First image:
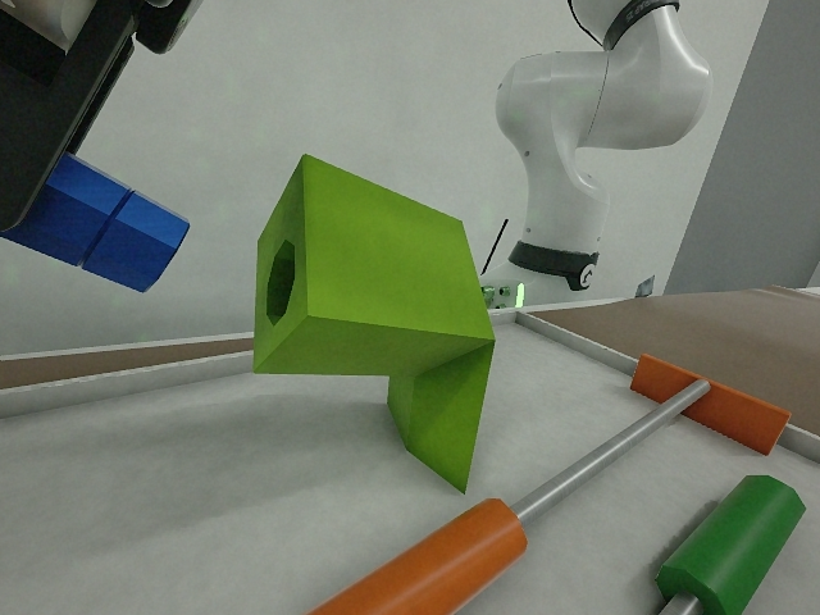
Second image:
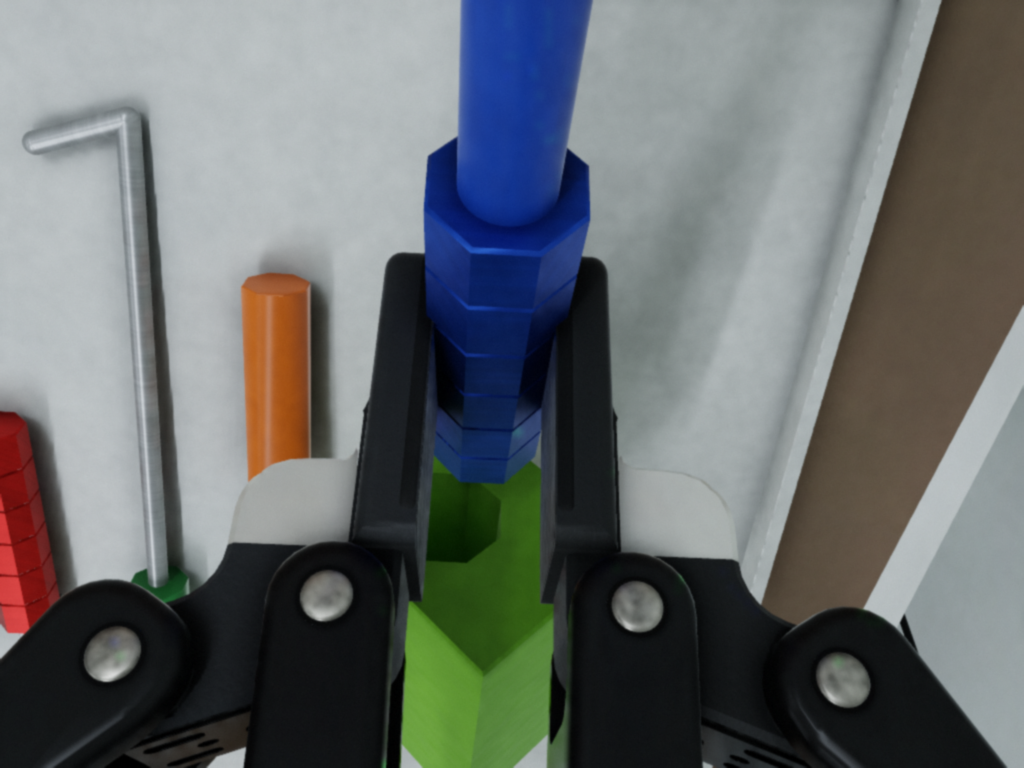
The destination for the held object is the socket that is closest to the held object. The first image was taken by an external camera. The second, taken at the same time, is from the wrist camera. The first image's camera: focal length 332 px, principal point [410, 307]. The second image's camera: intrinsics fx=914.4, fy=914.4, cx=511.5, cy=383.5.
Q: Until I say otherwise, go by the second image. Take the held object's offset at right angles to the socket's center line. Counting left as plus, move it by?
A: 5 mm

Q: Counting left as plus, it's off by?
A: -5 mm

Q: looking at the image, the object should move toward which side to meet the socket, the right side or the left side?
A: the left side

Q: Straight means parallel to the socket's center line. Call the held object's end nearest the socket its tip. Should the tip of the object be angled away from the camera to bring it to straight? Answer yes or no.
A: no

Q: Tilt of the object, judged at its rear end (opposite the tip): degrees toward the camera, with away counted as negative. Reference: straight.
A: 19°
